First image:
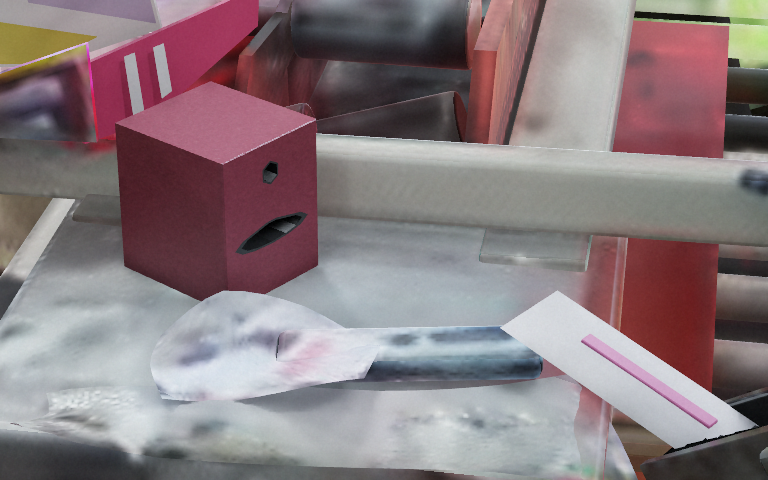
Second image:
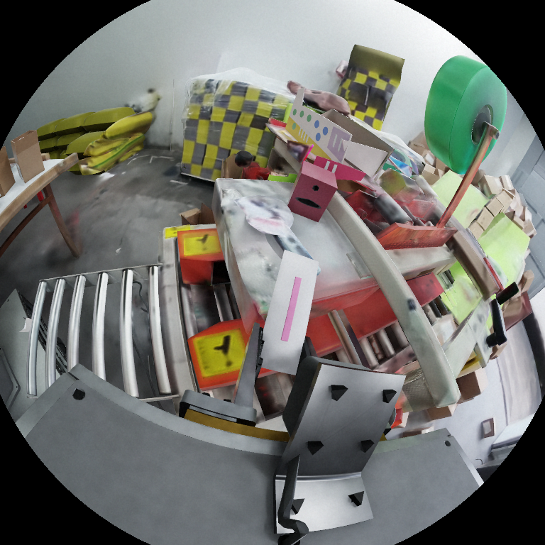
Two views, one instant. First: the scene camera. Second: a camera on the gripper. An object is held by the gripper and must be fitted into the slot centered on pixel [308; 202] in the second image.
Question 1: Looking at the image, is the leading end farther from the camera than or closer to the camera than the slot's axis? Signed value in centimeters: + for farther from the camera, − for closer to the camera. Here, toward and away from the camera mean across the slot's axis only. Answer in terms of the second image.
-1.46

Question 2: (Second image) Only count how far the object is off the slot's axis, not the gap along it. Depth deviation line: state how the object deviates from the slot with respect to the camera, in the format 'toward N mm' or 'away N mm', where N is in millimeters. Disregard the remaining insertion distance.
toward 14.6 mm

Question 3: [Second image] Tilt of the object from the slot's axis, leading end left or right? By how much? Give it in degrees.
right, 4 degrees

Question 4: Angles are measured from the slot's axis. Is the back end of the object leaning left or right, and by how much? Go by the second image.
Left, 4°

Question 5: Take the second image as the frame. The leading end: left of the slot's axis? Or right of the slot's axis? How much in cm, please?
left, 0.12 cm

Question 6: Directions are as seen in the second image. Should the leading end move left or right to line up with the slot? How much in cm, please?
right, 0.12 cm

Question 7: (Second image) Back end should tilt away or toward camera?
toward

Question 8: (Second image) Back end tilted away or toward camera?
away

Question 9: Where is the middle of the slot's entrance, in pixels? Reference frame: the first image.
(272, 231)

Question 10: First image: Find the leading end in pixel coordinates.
(529, 308)

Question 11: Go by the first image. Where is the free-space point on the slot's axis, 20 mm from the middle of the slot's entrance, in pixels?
(315, 249)

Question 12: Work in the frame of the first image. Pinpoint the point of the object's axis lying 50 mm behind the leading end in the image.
(659, 397)

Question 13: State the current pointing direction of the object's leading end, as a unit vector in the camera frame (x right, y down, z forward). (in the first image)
[-0.74, -0.51, 0.43]

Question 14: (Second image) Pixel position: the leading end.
(302, 255)

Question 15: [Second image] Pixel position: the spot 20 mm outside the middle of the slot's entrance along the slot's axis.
(307, 210)

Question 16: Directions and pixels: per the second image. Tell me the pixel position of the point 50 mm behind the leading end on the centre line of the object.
(289, 315)

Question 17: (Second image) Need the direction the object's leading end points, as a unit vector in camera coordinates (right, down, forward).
[0.24, -0.87, 0.43]

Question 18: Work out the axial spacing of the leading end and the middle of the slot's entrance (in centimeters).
11.35 cm

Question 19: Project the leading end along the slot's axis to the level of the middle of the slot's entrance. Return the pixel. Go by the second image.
(308, 192)

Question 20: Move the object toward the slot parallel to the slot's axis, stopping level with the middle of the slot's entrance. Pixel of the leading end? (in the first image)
(259, 202)
